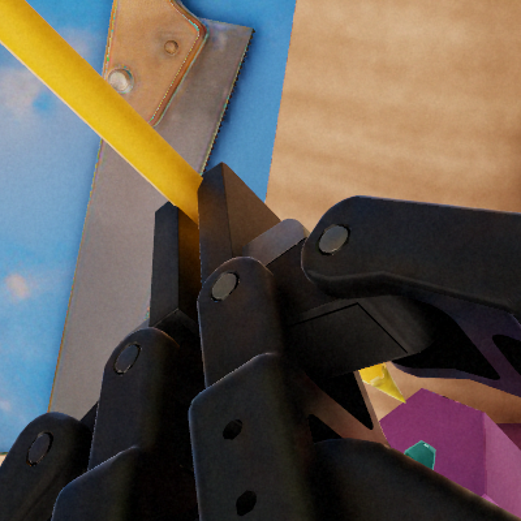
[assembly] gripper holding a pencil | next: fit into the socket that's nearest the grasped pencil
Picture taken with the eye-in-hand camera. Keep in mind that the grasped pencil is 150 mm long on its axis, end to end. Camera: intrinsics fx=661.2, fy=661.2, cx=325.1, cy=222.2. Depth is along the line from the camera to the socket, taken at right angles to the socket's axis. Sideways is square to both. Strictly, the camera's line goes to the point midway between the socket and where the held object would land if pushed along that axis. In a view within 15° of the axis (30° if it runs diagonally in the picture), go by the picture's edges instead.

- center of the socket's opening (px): x=418, y=460
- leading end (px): x=405, y=402
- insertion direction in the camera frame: [0.56, 0.61, 0.56]
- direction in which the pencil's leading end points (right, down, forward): [0.57, 0.63, 0.53]
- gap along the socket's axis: 15.8 mm
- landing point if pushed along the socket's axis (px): x=432, y=427

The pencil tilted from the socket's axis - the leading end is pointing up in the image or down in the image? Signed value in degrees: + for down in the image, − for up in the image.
1

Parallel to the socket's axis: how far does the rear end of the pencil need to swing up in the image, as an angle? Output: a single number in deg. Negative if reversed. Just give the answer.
-1

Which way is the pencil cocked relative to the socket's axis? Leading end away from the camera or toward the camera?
toward
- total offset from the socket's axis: 10.0 mm
